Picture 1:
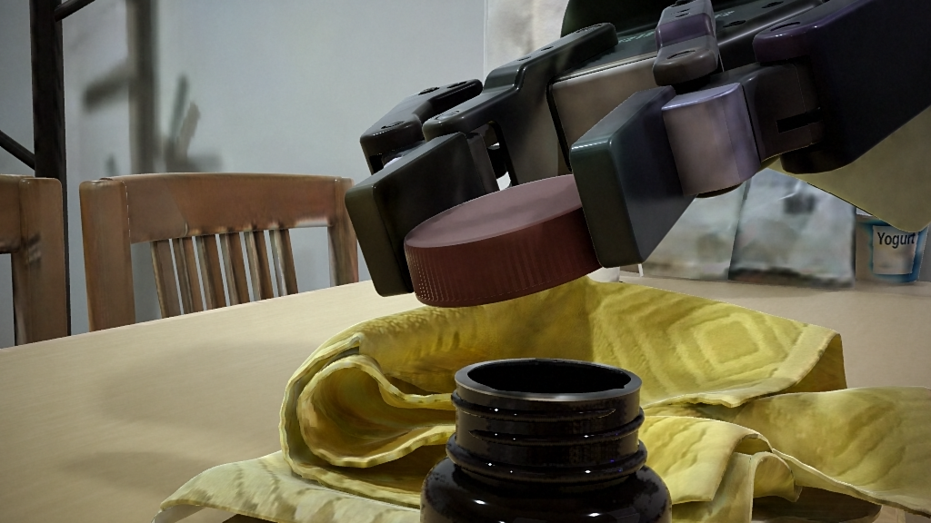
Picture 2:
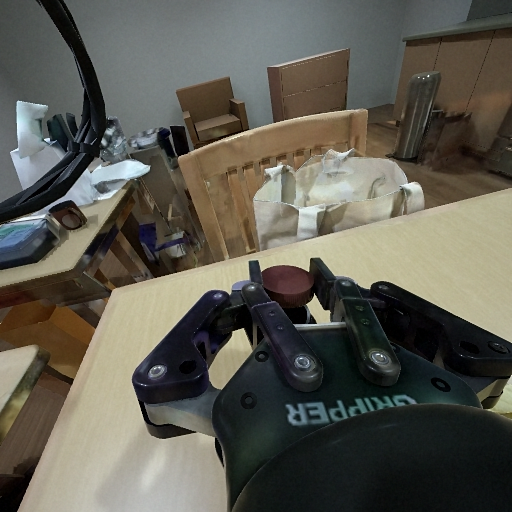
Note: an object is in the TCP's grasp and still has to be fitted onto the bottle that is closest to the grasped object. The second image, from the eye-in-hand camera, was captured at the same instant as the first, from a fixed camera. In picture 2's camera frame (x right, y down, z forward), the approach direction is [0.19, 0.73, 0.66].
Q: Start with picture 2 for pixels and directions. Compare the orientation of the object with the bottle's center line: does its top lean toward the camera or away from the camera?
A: away
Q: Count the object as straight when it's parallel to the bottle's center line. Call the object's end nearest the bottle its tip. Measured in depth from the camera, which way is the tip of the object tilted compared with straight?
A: Toward the camera
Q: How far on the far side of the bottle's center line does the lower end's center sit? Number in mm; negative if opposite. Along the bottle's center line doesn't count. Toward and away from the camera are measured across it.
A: 6.3
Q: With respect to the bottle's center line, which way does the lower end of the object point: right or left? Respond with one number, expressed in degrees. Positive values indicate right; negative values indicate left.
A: -10.2
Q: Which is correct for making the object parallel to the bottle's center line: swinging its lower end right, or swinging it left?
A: right
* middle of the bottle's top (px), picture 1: (547, 375)
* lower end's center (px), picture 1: (526, 263)
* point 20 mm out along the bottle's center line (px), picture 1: (550, 269)
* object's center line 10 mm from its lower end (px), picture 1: (511, 211)
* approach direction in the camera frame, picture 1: [-0.02, 1.00, 0.10]
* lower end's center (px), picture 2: (285, 290)
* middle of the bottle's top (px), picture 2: (287, 314)
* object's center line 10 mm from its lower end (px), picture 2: (285, 278)
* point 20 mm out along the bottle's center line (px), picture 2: (284, 298)
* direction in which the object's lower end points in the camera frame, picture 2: [0.01, 0.90, 0.43]
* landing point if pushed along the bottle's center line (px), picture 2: (288, 307)
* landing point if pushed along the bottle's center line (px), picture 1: (523, 380)
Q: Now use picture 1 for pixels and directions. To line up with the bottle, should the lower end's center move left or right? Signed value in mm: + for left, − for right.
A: -4.4
